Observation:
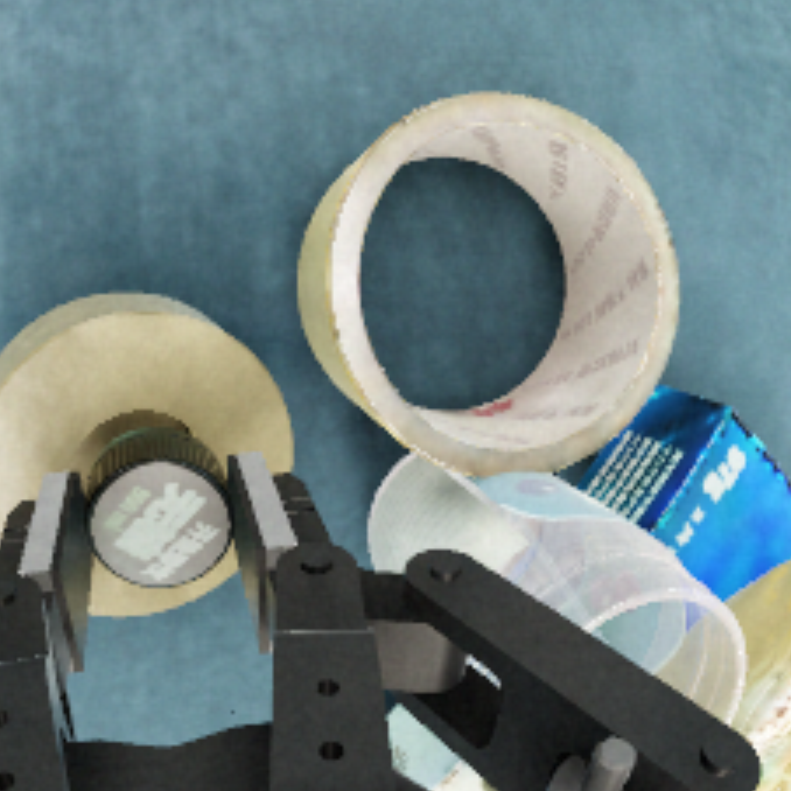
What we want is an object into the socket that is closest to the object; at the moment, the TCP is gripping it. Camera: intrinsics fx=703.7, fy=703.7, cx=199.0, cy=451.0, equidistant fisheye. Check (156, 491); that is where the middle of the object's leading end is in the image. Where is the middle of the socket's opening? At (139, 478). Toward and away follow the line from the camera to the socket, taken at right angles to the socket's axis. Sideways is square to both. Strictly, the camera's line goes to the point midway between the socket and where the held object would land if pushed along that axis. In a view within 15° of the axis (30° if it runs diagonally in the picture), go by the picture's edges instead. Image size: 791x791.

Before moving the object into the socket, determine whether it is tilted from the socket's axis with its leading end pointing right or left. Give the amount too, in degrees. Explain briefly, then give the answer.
Leading end at (156, 491)
10 mm back along its center line: (157, 513)
If it were straight, that would be at (168, 511)
The difference has a component of 10.1 px left
At about 4.86 px/mm, that's 10.1 / 4.86 = 2.1 mm
Its tail end leans asin(2.1 / 10) = 12° that way, so its leading end points right
=> 12 degrees right
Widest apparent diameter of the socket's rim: 141 px
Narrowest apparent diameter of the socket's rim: 126 px
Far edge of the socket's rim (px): (168, 531)
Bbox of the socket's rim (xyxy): [69, 410, 206, 540]
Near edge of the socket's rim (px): (107, 419)
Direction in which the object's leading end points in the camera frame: [-0.08, -0.41, 0.91]
